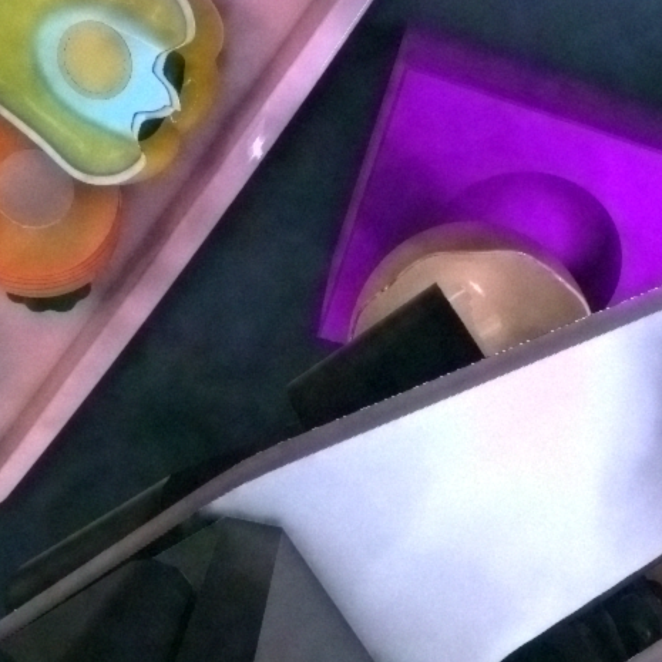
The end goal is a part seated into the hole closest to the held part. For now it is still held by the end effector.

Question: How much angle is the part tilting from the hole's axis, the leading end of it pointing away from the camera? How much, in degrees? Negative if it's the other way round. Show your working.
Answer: Leading end at (462, 280)
10 mm back along its center line: (465, 305)
If it were straight, that would be at (464, 304)
The difference has a component of 1.0 px away from the camera
At about 4.4 px/mm, that's 1.0 / 4.4 = 0.2 mm
Its back end leans asin(0.2 / 10) = 1° that way, so its leading end points towards the camera
Answer: -1
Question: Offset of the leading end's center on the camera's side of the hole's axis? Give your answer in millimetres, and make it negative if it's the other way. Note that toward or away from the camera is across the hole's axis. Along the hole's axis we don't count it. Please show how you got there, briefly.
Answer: Leading end at (462, 280), hole at (520, 266)
Gap along the axis ≈ 10.5 mm
Pushed straight in, it lands at (460, 257)
Its miss has a component of 17.9 px towards the camera
Scale that way ≈ 4.06 px/mm
Offset = 17.9 / 4.06 = 4.4 mm
Answer: 4.4
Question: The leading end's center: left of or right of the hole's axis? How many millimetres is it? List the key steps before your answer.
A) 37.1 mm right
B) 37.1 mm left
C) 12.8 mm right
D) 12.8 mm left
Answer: Leading end at (462, 280), hole at (520, 266)
Gap along the axis ≈ 10.5 mm
Pushed straight in, it lands at (460, 257)
Its miss has a component of 58.6 px left
Scale that way ≈ 4.57 px/mm
Offset = 58.6 / 4.57 = 12.8 mm
Answer: D
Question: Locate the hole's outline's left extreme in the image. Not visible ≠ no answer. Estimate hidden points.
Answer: (420, 281)
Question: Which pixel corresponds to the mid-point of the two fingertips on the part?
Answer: (376, 402)
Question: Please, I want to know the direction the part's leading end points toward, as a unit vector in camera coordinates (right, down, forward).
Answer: [-0.08, -0.47, 0.88]
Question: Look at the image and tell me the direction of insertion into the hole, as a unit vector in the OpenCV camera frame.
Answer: [-0.05, -0.45, 0.89]
